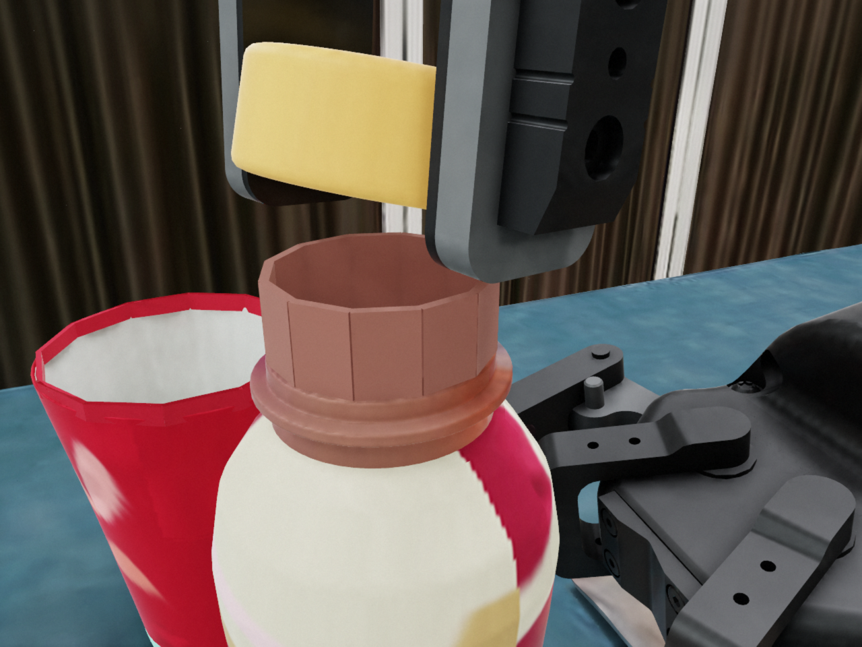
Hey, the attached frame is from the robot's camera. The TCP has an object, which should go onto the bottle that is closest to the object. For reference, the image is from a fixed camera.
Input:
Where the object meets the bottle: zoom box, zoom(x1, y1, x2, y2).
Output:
zoom(180, 0, 690, 510)
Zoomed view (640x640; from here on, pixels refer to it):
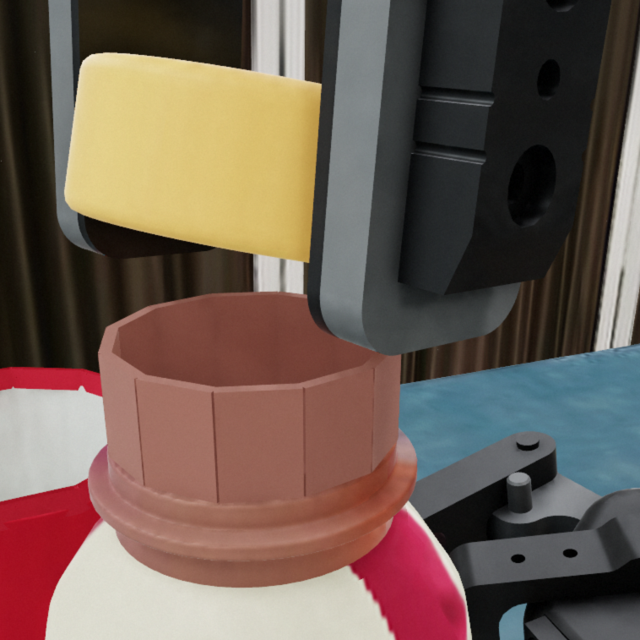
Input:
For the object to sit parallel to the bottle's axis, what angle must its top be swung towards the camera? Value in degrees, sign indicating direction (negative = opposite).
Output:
9.3
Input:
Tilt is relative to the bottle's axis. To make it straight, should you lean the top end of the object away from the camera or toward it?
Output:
toward
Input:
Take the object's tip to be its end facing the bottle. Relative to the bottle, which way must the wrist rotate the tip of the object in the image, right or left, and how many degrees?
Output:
Right, 10.6 degrees
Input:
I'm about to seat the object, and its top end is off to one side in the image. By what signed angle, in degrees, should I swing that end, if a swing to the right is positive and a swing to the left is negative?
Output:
-10.6°
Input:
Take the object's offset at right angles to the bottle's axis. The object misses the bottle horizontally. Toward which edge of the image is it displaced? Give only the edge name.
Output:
left
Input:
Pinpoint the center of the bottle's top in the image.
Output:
(251,332)
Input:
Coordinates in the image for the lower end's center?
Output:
(244,245)
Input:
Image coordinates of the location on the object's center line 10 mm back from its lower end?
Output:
(259,149)
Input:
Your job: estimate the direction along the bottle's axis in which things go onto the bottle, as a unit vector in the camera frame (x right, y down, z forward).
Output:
[-0.01, 0.91, 0.41]
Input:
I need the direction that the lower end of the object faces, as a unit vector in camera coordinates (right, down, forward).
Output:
[-0.18, 0.95, 0.24]
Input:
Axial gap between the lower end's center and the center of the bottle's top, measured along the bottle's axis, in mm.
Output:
9.7 mm
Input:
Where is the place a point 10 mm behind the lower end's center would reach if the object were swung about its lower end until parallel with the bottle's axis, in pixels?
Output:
(241,149)
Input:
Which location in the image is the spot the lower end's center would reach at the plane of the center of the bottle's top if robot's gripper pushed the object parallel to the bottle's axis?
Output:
(246,331)
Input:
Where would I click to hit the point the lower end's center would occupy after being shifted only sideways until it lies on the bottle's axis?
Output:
(249,246)
